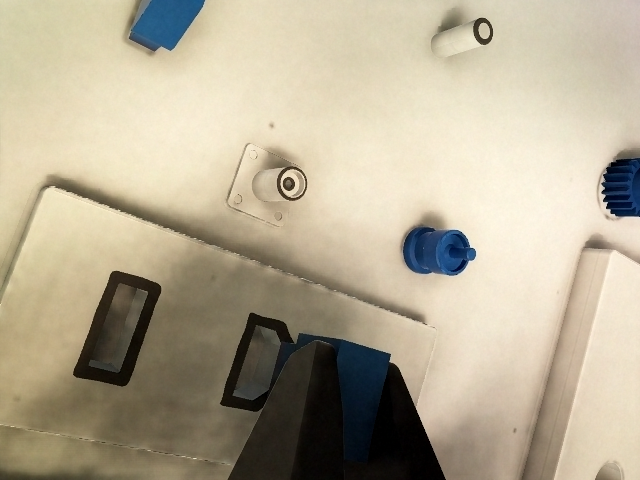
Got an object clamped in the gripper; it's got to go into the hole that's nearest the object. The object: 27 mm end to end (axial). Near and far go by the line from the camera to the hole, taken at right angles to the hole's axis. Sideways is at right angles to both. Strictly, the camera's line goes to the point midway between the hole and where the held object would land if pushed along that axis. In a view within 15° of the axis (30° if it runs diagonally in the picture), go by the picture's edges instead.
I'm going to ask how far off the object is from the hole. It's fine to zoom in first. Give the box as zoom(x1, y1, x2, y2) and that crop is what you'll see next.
zoom(120, 250, 350, 480)
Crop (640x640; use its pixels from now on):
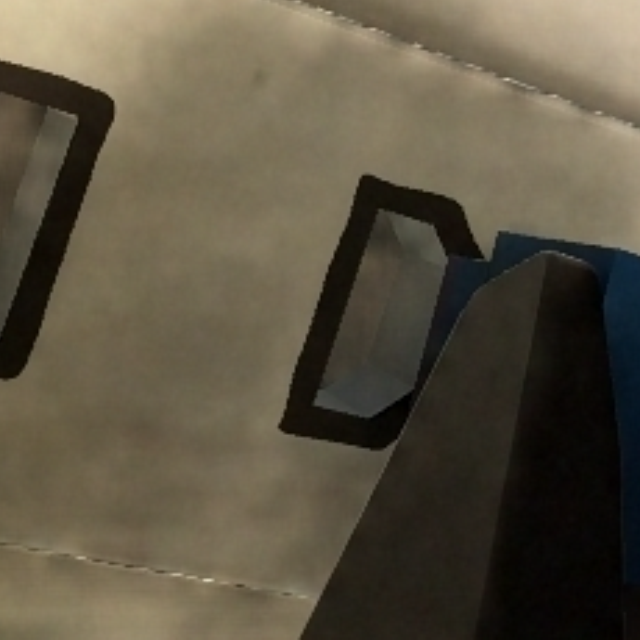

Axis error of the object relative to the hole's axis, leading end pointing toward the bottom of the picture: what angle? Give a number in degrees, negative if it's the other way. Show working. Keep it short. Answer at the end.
Leading end at (464, 365)
20 mm back along its center line: (597, 405)
If it were straight, that would be at (597, 433)
The difference has a component of 24.9 px toward the top of the picture
At about 14.56 px/mm, that's 24.9 / 14.56 = 1.7 mm
Its back end leans asin(1.7 / 20) = 5° that way, so its leading end points toward the bottom of the picture
Answer: 5

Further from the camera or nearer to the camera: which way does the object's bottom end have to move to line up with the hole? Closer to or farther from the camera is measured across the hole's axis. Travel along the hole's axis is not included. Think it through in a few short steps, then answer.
Leading end at (464, 365), hole at (392, 319)
Gap along the axis ≈ 20.0 mm
Pushed straight in, it lands at (361, 313)
Its miss has a component of 30.2 px nearer to the camera
Scale that way ≈ 9.7 px/mm
Offset = 30.2 / 9.7 = 3.1 mm
Answer: Further
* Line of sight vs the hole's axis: 29°
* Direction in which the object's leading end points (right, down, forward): [-0.51, 0.06, 0.86]
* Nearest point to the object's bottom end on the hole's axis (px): (498, 372)
